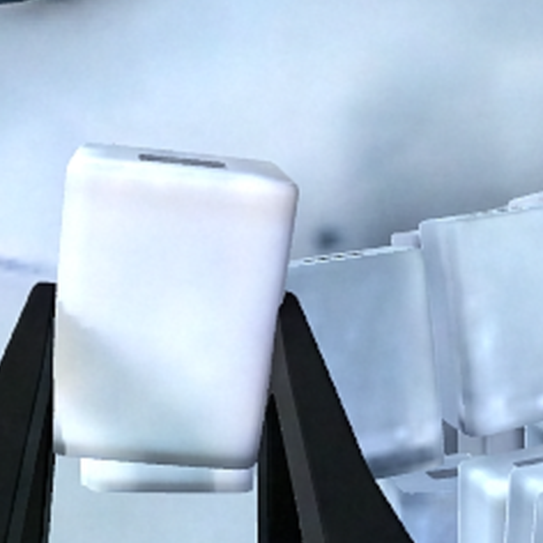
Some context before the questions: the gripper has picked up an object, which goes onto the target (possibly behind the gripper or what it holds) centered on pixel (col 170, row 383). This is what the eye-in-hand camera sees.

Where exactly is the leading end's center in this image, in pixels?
(164, 280)
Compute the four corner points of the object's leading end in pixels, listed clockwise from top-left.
(80, 140), (276, 161), (239, 403), (63, 388)
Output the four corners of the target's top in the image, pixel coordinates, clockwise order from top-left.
(86, 267), (251, 265), (250, 491), (93, 493)
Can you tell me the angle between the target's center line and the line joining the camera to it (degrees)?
12°
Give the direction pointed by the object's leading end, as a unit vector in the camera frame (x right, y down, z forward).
[-0.04, -0.32, 0.95]
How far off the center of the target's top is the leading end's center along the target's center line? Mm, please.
Can't tell exactly from nearly end-on: roughly 7 to 22 mm. A side view would settle it.
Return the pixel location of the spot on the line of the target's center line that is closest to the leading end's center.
(171, 397)
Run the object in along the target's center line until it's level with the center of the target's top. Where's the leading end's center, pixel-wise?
(164, 276)
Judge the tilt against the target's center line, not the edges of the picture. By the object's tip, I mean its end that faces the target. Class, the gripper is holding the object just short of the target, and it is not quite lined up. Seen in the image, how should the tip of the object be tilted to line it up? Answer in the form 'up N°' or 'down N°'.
down 16°
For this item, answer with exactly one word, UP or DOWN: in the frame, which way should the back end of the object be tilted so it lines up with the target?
UP
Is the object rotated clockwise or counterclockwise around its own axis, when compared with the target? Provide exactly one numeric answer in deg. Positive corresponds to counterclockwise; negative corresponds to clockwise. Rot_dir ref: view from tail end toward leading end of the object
-6
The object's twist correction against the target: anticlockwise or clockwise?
The twist correction is anticlockwise.
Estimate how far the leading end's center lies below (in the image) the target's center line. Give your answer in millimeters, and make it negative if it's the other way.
-20.7
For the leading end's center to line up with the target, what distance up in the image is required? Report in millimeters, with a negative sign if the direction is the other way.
-20.7
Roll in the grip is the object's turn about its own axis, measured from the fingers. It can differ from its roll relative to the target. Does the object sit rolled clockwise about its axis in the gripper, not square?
yes
